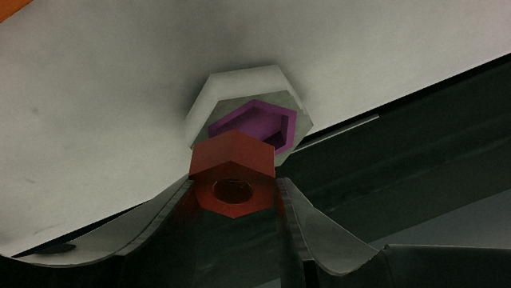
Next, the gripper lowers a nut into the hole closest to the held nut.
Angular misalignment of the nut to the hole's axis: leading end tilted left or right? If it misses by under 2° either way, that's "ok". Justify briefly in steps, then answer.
Leading end at [234, 160]
10 mm back along its center line: [232, 182]
If it were straight, that would be at [240, 182]
The difference has a component of 7.3 px left
At about 2.92 px/mm, that's 7.3 / 2.92 = 2.5 mm
Its tail end leans asin(2.5 / 10) = 14° that way, so its leading end points right
Final answer: Right

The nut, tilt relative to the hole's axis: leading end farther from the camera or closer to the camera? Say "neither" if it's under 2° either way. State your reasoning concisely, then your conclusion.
Leading end at [234, 160]
10 mm back along its center line: [232, 182]
If it were straight, that would be at [240, 182]
The difference has a component of 1.2 px closer to the camera
At about 1.72 px/mm, that's 1.2 / 1.72 = 0.7 mm
Its tail end leans asin(0.7 / 10) = 4° that way, so its leading end points farther from the camera
Final answer: Farther

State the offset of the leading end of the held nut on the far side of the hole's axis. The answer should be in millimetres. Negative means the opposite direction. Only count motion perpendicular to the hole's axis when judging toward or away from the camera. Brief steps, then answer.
Leading end at [234, 160], hole at [253, 136]
Gap along the axis ≈ 14.9 mm
Pushed straight in, it lands at [226, 131]
Its miss has a component of 13.0 px closer to the camera
Scale that way ≈ 1.72 px/mm
Offset = 13.0 / 1.72 = 7.6 mm
Final answer: -7.6

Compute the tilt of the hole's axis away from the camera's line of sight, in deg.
49°

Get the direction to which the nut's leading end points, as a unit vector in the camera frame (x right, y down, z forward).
[0.02, -0.73, 0.69]
